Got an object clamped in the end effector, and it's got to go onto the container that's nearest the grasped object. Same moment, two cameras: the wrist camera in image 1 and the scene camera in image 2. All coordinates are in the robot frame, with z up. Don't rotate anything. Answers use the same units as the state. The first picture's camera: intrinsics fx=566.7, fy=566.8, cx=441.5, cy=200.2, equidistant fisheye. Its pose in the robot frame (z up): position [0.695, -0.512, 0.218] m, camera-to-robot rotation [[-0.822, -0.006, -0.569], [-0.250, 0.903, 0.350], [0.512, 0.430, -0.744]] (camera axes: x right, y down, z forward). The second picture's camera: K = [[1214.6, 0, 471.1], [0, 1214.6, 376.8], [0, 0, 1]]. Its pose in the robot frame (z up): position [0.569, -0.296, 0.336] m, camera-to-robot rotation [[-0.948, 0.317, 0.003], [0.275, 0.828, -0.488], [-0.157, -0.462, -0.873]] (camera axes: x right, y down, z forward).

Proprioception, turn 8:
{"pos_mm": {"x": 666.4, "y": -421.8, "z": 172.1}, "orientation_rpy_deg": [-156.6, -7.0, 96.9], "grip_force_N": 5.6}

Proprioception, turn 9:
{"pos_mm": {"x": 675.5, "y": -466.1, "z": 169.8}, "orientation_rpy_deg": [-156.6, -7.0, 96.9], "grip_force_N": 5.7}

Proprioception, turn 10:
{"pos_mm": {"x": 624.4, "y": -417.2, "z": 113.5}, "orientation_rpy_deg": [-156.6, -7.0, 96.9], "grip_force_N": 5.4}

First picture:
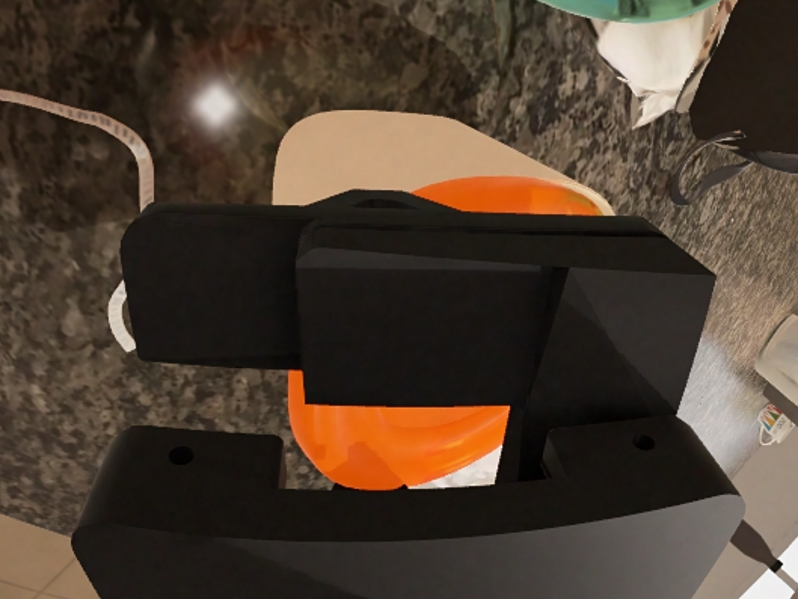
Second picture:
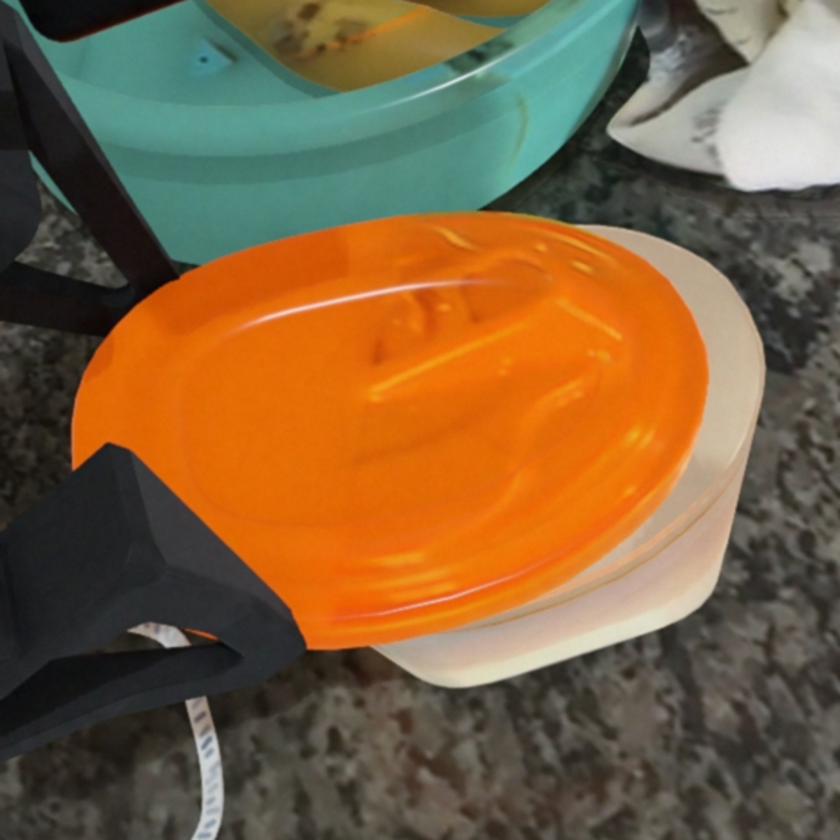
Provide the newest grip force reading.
5.4 N
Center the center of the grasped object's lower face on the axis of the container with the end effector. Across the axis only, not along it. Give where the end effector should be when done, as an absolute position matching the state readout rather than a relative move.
{"x": 604.8, "y": -419.4, "z": 113.5}
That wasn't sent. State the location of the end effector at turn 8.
{"x": 666.4, "y": -421.8, "z": 172.1}
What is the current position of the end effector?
{"x": 624.4, "y": -417.2, "z": 113.5}
